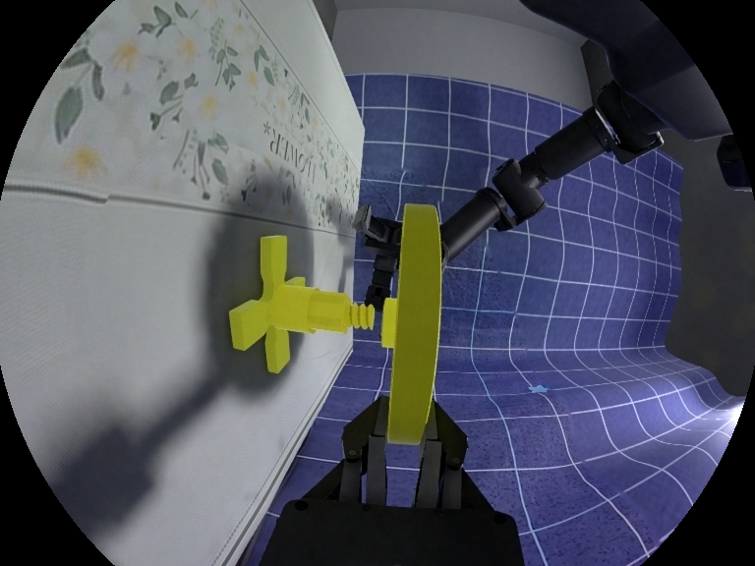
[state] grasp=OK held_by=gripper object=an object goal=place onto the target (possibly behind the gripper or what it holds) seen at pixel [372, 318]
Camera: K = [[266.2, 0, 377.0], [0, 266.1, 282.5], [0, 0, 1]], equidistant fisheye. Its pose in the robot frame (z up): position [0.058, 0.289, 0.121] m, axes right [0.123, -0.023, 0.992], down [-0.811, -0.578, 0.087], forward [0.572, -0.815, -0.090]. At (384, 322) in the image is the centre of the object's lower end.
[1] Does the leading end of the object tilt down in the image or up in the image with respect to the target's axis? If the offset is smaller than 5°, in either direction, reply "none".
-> none
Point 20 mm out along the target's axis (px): (396, 320)
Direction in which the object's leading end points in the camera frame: [-0.99, -0.06, 0.11]
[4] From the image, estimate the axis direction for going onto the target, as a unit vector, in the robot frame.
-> [0.00, 0.00, -1.00]
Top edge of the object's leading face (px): (386, 297)
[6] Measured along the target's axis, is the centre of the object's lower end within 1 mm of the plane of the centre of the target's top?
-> No
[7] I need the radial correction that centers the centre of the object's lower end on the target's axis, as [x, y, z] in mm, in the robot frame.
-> [4.2, -3.4, 0.0]
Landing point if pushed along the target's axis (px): (372, 321)
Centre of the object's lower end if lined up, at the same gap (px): (384, 319)
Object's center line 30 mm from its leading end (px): (420, 324)
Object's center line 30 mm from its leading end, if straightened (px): (420, 325)
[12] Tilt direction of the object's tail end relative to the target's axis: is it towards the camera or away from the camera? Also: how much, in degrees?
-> Towards, 1°
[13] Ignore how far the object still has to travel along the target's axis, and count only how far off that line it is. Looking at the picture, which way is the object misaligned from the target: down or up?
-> Down
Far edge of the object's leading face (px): (385, 322)
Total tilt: 2°
